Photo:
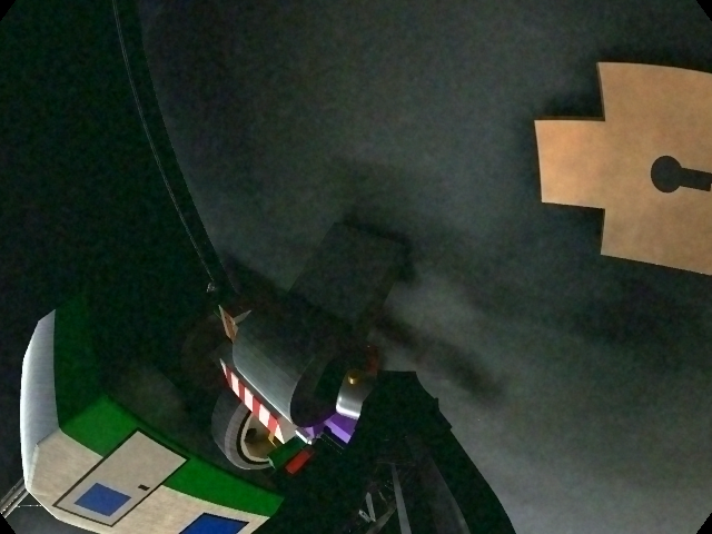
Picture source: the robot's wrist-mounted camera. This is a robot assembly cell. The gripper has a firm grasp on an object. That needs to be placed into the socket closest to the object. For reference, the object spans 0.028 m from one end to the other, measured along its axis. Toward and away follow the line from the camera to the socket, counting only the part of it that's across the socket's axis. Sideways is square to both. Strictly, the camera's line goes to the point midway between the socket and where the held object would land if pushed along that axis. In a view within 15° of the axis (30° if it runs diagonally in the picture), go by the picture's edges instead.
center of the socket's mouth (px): (333, 383)
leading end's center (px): (343, 390)
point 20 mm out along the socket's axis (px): (371, 410)
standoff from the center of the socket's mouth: 6 mm
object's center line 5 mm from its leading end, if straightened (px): (353, 397)
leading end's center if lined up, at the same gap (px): (343, 391)
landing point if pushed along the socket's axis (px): (333, 383)
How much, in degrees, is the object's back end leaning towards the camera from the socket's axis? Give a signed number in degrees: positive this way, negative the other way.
-13
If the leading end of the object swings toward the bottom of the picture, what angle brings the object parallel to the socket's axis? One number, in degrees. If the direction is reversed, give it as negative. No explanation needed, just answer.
-18
